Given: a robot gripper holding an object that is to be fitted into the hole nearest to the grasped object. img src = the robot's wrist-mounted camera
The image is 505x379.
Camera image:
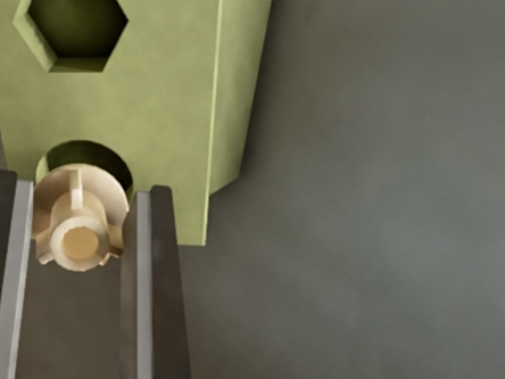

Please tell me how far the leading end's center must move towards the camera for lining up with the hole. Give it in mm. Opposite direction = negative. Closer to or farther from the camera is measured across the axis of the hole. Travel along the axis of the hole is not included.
2
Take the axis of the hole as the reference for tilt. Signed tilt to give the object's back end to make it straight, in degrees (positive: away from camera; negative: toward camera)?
+15.4°
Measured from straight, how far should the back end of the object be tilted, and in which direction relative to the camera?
15.4°, away from the camera
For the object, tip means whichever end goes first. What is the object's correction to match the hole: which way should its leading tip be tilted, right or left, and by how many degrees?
Right, 7.4 degrees
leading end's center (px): [78, 211]
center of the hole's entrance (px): [84, 184]
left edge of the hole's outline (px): [37, 168]
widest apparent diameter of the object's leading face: 99 px
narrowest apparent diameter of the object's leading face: 92 px
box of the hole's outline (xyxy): [36, 139, 133, 224]
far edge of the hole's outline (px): [72, 222]
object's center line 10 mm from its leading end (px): [78, 227]
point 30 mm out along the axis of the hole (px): [59, 260]
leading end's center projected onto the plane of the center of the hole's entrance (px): [84, 192]
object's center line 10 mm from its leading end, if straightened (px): [69, 236]
